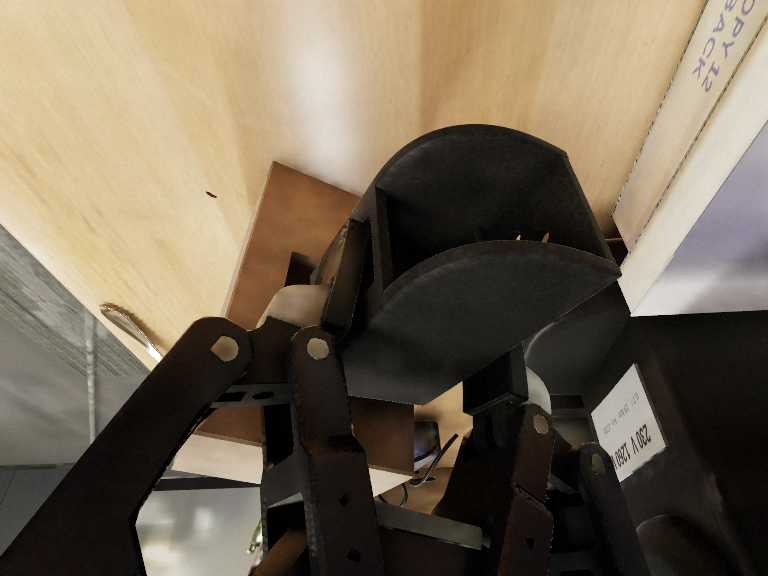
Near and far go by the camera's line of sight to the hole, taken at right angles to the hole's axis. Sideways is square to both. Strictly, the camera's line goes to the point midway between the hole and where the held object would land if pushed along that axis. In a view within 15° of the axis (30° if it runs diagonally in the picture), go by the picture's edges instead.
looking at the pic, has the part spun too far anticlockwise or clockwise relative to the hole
anticlockwise
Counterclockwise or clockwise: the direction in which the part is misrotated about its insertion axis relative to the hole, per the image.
counterclockwise
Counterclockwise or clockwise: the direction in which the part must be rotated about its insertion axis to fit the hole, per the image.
clockwise
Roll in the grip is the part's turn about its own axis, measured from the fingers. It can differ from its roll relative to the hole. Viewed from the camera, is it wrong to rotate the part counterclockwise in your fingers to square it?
Yes
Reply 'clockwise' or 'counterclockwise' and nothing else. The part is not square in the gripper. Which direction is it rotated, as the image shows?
counterclockwise
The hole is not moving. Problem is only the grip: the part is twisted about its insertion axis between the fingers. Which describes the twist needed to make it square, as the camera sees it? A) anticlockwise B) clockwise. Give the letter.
B
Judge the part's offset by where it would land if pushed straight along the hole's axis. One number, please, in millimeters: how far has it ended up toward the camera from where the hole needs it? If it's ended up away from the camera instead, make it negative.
+7.0 mm
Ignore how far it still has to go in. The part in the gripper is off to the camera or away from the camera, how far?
To the camera, 7.0 mm.
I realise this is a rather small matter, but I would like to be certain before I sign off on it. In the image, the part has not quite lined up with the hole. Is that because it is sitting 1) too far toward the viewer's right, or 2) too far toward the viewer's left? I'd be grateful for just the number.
1
